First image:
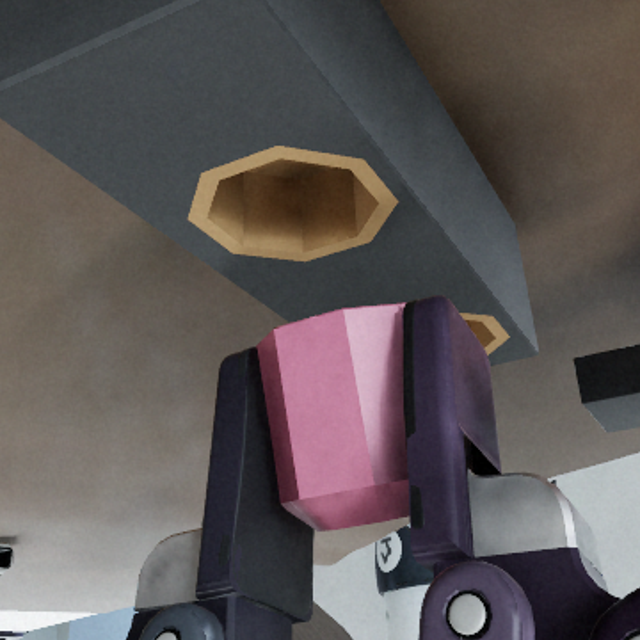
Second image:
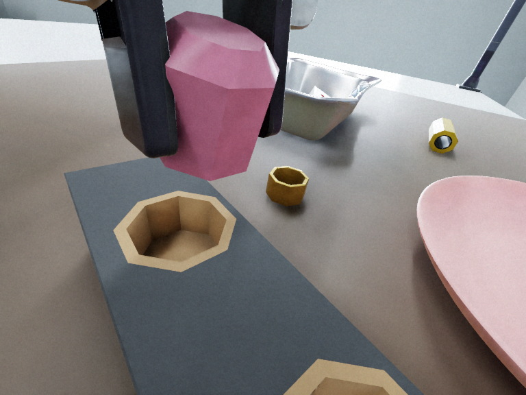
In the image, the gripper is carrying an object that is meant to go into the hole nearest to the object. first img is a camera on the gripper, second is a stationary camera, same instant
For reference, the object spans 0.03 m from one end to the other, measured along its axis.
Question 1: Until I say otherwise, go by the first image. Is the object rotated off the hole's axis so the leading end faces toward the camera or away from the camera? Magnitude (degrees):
toward, 13 degrees

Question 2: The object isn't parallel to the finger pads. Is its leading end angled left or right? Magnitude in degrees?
0 degrees

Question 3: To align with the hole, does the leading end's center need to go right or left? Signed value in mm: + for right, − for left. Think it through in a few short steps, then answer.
Leading end at (347, 328), hole at (292, 210)
Gap along the axis ≈ 26.5 mm
Pushed straight in, it lands at (338, 192)
Its miss has a component of 46.7 px right
Scale that way ≈ 5.53 px/mm
Offset = 46.7 / 5.53 = 8.4 mm
Final answer: -8.4

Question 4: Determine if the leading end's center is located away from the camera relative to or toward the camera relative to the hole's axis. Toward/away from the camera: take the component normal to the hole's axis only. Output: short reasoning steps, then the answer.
The first image: leading end at (347, 328), hole at (292, 210)
The second image: leading end at (204, 145), hole at (179, 224)
Let g be the gap along the axis, d the offset away from the first image's camera, and s the offset to the right in the first image
s ≈ 8.4 mm
In the first image it looks 19.3 mm out along the axis: 0.84 g + 0.54 d - 0.02 s = 19.3
In the second image it looks 22.4 mm out along the axis: 0.74 g - 0.67 d - 0.07 s = 22.4
Solving: g = 26.5 mm, d = -5.1 mm
Final answer: toward

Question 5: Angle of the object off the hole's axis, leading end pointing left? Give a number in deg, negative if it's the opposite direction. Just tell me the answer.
7

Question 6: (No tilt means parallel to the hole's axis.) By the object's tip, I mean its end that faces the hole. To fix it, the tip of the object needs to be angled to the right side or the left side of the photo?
It needs to be angled to the right side.
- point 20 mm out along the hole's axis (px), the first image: (295, 308)
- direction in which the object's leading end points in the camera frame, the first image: [-0.18, -0.95, 0.28]
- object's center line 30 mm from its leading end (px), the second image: (222, 30)
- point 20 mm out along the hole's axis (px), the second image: (174, 172)
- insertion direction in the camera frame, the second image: [-0.14, 0.80, 0.58]
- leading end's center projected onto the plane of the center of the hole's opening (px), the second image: (204, 213)

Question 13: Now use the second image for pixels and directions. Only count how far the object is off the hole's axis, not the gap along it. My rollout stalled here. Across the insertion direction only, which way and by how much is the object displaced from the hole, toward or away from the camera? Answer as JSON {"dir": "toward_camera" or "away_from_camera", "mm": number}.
{"dir": "away_from_camera", "mm": 4.7}

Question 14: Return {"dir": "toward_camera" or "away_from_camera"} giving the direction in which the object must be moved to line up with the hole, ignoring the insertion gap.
{"dir": "toward_camera"}

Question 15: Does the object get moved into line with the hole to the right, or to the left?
left

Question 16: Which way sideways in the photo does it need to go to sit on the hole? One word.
left
